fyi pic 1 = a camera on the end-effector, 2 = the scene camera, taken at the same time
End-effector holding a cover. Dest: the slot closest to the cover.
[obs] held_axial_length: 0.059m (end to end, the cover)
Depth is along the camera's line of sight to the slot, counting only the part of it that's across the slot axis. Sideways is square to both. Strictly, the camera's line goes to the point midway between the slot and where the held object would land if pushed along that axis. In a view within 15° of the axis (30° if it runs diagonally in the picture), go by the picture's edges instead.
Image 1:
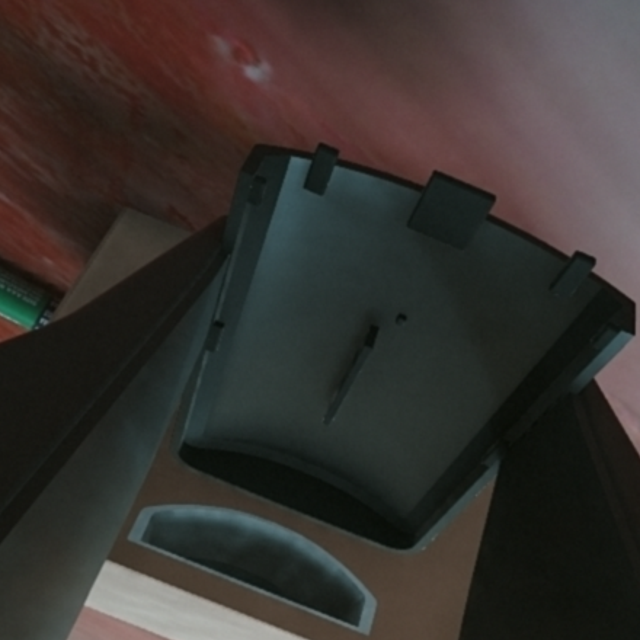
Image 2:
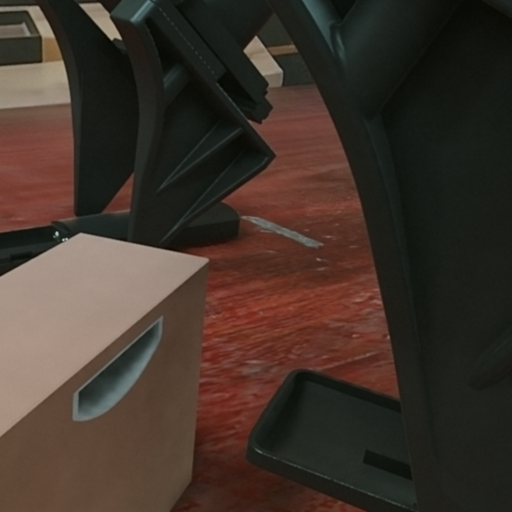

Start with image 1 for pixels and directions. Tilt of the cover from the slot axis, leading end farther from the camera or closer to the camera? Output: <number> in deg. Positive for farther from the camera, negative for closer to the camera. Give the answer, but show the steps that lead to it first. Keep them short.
If it were straight, the cover would be seen about 22° from end-on
It's seen about 27° from end-on
Its rear end leans 27 - 22 = 5° farther from the camera, so its leading end points closer to the camera
Answer: -5
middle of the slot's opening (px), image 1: (260, 554)
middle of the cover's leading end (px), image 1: (297, 488)
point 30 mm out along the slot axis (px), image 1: (295, 495)
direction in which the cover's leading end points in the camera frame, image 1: [-0.29, 0.63, 0.73]
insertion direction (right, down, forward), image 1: [-0.25, 0.57, 0.78]
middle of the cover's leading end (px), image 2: (266, 416)
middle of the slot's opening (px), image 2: (121, 375)
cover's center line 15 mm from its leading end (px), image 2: (342, 444)
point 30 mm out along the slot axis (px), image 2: (259, 413)
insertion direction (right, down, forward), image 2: [-0.89, -0.16, 0.44]
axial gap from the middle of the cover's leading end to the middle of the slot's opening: 31.3 mm
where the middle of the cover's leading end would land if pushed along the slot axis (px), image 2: (122, 376)
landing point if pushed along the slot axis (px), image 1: (260, 550)
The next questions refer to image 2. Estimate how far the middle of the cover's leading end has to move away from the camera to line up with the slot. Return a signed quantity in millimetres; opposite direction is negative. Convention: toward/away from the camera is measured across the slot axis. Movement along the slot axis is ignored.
-0.5
